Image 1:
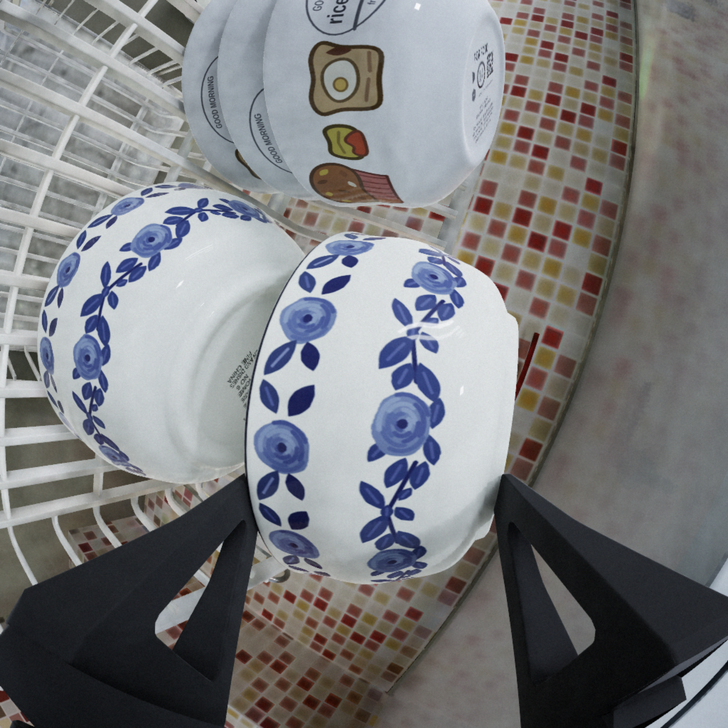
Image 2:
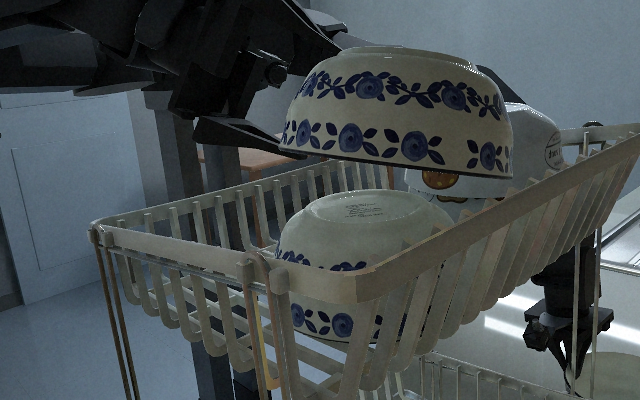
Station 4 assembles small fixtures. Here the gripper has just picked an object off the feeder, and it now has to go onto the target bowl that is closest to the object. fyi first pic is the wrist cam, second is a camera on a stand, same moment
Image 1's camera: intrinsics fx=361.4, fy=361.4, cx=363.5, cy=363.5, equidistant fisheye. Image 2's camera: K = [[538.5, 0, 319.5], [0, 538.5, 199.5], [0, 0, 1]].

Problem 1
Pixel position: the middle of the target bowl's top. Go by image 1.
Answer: x=261, y=377
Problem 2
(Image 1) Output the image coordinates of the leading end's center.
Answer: x=352, y=406
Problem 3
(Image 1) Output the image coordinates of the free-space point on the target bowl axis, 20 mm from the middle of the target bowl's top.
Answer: x=297, y=396
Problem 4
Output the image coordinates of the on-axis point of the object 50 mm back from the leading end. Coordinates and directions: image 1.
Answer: x=461, y=422
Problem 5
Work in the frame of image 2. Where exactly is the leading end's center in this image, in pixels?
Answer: x=392, y=164
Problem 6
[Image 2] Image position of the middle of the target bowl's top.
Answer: x=365, y=204
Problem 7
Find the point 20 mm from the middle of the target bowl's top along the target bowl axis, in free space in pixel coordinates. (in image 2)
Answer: x=363, y=178
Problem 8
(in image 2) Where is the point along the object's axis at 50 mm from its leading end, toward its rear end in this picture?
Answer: x=402, y=89
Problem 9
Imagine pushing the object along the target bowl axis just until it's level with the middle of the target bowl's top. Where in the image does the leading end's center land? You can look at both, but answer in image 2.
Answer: x=394, y=211
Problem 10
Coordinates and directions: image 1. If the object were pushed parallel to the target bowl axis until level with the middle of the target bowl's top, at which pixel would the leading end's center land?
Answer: x=295, y=379
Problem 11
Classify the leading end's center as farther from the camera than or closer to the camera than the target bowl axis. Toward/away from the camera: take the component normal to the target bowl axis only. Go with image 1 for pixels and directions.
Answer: farther
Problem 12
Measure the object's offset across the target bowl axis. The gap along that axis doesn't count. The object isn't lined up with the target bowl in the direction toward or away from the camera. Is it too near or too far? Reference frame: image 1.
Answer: Too far
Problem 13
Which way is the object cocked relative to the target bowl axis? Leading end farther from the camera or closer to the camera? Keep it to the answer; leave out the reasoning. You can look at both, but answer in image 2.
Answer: closer
